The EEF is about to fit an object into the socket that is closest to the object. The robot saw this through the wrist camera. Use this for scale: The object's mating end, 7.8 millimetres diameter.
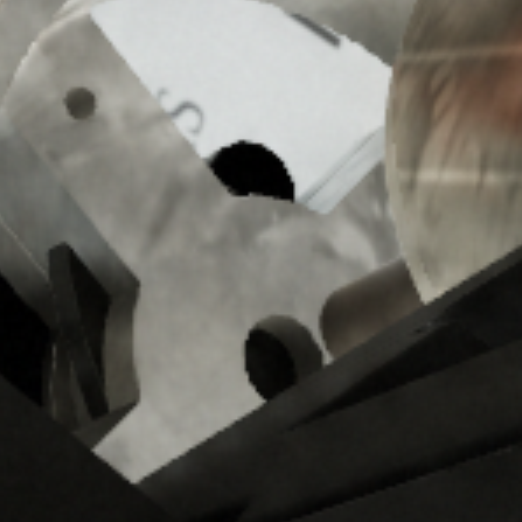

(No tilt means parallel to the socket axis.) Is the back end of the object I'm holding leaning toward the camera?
Yes.

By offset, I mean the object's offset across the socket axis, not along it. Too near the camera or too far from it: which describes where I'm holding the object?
Too far from it.

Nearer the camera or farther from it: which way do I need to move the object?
Nearer the camera.

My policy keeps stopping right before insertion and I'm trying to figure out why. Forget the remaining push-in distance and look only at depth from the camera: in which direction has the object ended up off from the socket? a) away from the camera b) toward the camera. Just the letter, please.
a
